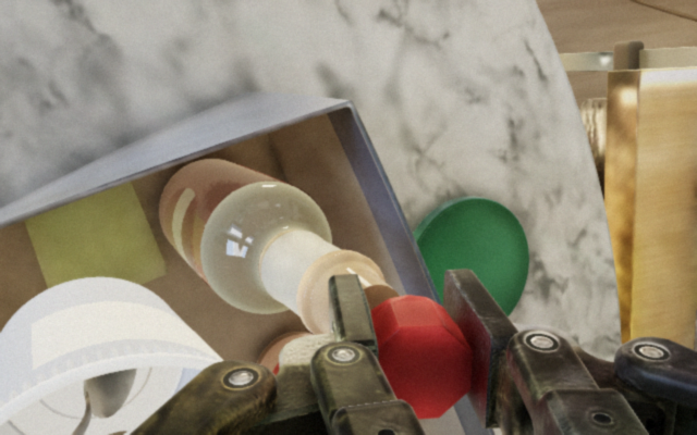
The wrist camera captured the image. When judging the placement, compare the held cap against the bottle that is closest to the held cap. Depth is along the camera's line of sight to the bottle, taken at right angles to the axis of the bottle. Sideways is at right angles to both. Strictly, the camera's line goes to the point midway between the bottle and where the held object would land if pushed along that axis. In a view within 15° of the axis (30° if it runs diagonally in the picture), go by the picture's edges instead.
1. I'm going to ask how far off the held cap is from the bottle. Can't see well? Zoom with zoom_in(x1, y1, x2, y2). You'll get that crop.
zoom_in(310, 210, 500, 400)
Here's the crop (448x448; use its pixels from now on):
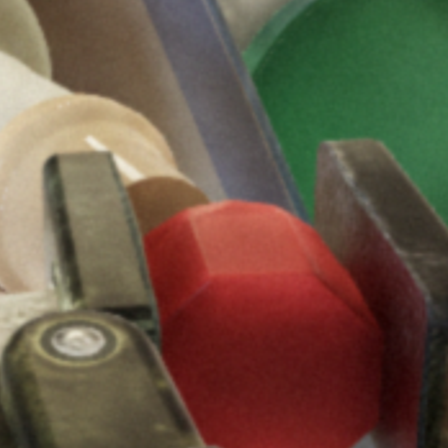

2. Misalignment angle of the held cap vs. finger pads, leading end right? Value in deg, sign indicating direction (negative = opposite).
0.0

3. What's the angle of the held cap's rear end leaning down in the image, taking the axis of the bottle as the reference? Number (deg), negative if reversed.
17.6

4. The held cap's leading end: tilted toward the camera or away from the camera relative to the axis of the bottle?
Away

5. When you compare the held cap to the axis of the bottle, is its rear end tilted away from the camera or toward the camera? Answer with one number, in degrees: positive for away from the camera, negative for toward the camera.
-10.3
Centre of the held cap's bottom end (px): (227, 308)
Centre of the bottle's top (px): (153, 254)
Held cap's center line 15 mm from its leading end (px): (259, 388)
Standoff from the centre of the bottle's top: 16 mm
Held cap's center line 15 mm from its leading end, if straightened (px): (309, 362)
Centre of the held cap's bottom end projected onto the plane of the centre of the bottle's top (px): (152, 259)
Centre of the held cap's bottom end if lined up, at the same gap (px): (228, 303)
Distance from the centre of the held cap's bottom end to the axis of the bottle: 1 mm
